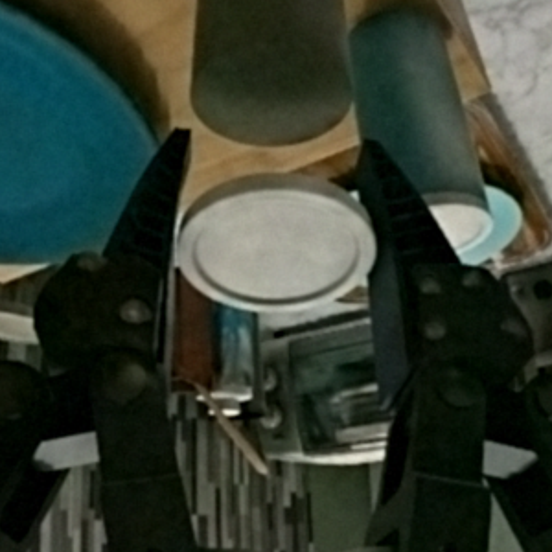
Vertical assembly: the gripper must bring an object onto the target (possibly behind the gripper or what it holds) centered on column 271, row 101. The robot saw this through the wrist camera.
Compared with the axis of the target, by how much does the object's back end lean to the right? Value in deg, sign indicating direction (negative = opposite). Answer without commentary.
-1
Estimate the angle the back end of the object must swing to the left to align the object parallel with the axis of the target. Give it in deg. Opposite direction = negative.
-1
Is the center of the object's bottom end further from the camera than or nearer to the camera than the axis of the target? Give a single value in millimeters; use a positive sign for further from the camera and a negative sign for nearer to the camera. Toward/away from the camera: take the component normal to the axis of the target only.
7.0
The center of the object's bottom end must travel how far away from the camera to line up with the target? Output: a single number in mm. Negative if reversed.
-7.0
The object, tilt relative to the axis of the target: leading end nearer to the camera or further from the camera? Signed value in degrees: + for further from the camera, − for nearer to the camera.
14
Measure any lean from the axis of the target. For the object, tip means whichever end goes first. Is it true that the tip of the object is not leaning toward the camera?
Yes
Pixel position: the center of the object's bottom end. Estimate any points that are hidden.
x=275, y=240
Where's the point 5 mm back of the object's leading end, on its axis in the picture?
x=275, y=258
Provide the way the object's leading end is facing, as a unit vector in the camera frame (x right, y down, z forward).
[-0.04, -0.66, 0.75]
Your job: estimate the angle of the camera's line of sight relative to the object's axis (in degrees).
50
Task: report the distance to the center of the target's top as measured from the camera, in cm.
14.3 cm
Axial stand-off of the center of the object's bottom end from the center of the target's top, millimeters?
32.5 mm
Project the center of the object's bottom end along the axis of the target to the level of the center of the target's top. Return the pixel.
x=272, y=119
